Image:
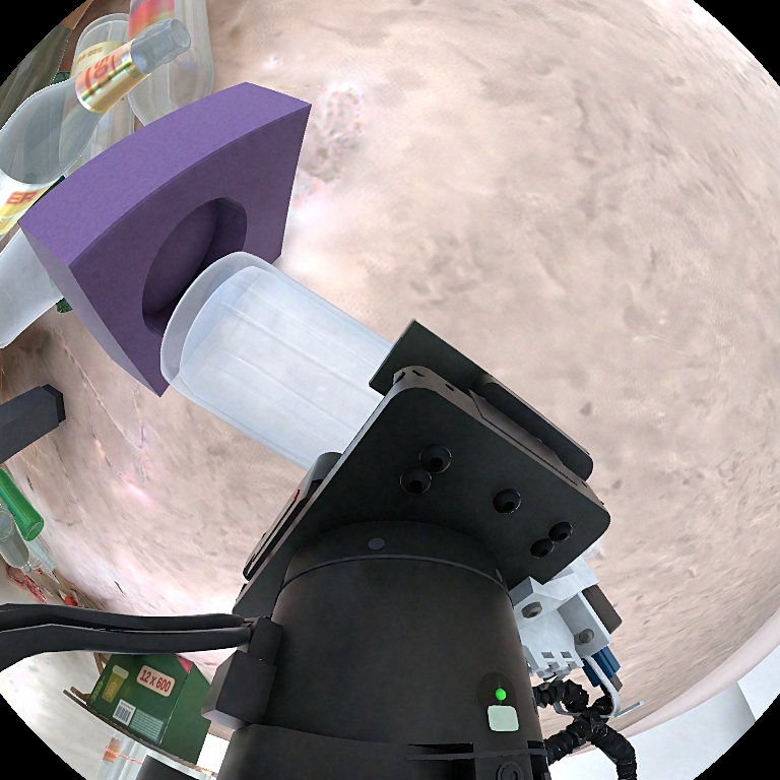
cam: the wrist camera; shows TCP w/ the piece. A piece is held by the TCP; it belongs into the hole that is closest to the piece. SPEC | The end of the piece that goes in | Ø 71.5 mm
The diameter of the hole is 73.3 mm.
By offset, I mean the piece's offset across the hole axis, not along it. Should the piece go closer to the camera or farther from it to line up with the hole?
Closer

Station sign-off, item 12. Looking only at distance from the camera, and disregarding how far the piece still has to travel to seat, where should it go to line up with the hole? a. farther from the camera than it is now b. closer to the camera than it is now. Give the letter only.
b

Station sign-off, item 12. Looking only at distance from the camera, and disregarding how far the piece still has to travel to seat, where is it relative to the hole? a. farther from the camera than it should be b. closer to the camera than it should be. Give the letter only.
a

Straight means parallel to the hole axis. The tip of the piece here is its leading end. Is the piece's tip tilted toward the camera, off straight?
Yes.

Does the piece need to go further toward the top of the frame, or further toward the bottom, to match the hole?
Further toward the top
